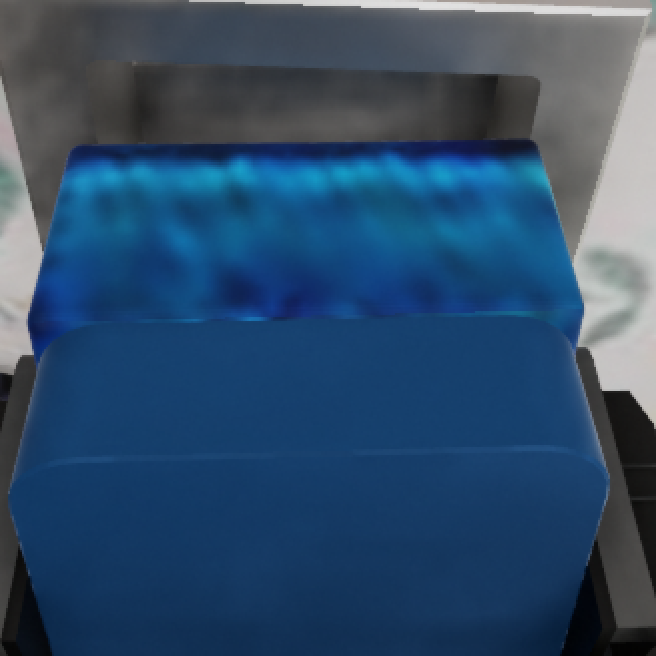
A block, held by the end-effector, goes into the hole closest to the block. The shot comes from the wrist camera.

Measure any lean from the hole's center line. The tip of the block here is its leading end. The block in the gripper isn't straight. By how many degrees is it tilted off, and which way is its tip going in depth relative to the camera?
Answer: 5.8°, tip away from the camera

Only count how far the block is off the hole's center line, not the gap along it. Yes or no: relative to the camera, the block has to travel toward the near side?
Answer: Yes

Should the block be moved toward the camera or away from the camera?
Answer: toward the camera

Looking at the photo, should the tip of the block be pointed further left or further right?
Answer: It should be pointed further right.

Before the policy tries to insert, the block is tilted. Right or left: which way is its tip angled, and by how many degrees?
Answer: Left, 3.0 degrees

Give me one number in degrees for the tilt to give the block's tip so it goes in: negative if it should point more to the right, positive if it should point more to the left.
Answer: -3.0°
